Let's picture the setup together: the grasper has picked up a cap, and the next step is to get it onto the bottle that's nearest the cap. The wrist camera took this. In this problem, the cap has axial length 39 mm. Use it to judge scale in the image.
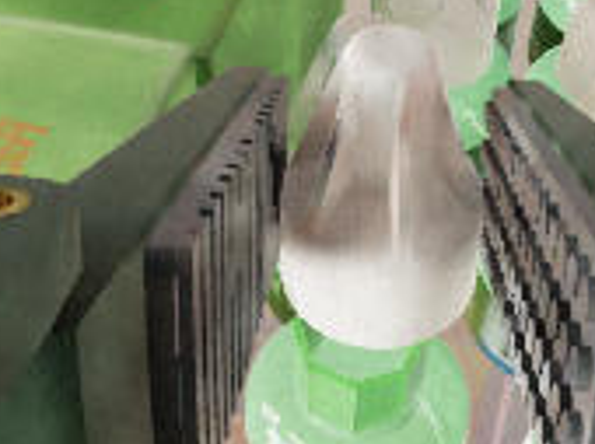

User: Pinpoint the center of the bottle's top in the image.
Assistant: (361, 327)
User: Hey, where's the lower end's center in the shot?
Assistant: (378, 268)
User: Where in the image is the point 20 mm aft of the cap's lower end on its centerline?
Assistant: (384, 168)
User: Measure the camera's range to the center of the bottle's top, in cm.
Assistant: 14.4 cm
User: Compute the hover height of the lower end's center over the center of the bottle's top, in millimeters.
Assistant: 16 mm
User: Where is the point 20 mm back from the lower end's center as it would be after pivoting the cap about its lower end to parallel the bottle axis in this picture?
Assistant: (385, 176)
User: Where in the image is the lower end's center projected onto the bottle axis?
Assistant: (364, 267)
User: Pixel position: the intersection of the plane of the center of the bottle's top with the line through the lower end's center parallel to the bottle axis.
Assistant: (374, 328)
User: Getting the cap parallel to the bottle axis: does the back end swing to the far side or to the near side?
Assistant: Near side
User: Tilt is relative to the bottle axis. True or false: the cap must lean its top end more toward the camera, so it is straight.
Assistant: True
